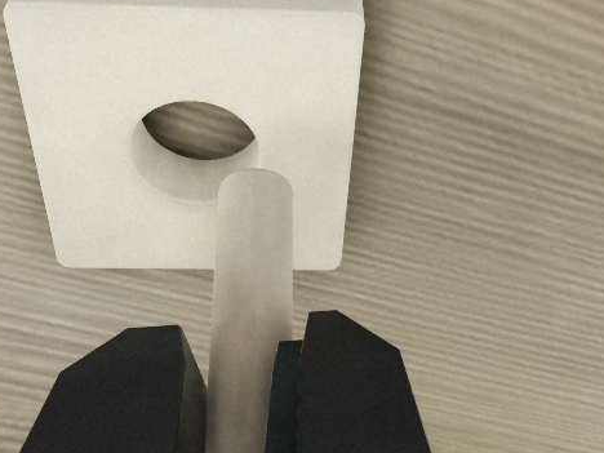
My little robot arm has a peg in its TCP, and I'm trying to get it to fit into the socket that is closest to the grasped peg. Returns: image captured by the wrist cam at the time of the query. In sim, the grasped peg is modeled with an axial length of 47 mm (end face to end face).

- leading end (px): [256, 186]
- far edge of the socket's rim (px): [191, 204]
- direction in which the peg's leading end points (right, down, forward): [-0.05, -0.84, 0.54]
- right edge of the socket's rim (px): [259, 163]
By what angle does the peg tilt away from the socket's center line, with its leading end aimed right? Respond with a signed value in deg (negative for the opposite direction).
-2
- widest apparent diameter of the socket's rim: 131 px
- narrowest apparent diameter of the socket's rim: 100 px
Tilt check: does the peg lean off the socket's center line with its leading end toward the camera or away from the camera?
toward
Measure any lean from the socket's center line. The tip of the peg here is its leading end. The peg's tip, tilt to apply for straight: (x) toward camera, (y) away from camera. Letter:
y
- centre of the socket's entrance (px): [195, 156]
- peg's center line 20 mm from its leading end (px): [251, 337]
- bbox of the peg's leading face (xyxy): [219, 165, 292, 206]
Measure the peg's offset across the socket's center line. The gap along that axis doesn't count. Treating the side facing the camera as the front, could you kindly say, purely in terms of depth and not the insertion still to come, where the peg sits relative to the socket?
In front of it
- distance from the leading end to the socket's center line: 10.6 mm
